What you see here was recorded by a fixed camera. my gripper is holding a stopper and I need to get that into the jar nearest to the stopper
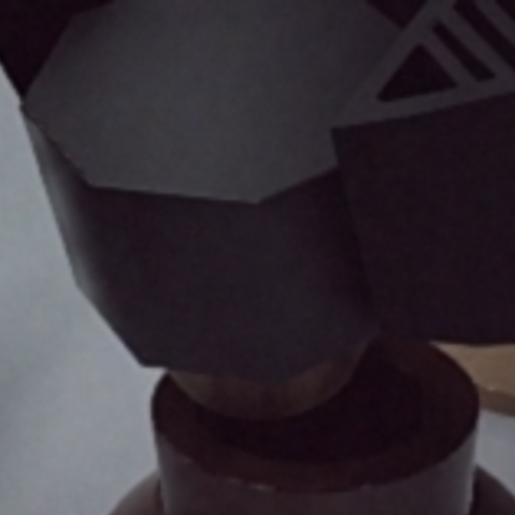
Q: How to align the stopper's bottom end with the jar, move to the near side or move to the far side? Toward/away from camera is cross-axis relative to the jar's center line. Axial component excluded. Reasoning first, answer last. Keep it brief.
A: Leading end at (265, 350), jar at (316, 394)
Gap along the axis ≈ 4.1 mm
Pushed straight in, it lands at (267, 386)
Its miss has a component of 9.1 px to the far side
Scale that way ≈ 5.0 px/mm
Offset = 9.1 / 5.0 = 1.8 mm
Answer: near side
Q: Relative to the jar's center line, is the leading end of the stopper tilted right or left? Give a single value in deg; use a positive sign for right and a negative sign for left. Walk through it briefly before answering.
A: Leading end at (265, 350)
20 mm back along its center line: (241, 175)
If it were straight, that would be at (253, 145)
The difference has a component of 12.0 px left
At about 11.55 px/mm, that's 12.0 / 11.55 = 1.0 mm
Its top leans asin(1.0 / 20) = 3° that way, so its leading end points right
Answer: 3
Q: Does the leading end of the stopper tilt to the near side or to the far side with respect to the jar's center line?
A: far side
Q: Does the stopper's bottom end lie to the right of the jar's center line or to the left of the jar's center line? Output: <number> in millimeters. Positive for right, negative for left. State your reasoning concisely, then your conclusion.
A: Leading end at (265, 350), jar at (316, 394)
Gap along the axis ≈ 4.1 mm
Pushed straight in, it lands at (267, 386)
Its miss has a component of 48.1 px left
Scale that way ≈ 9.63 px/mm
Offset = 48.1 / 9.63 = 5.0 mm
Answer: -5.0
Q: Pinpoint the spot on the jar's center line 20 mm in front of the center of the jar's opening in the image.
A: (311, 199)
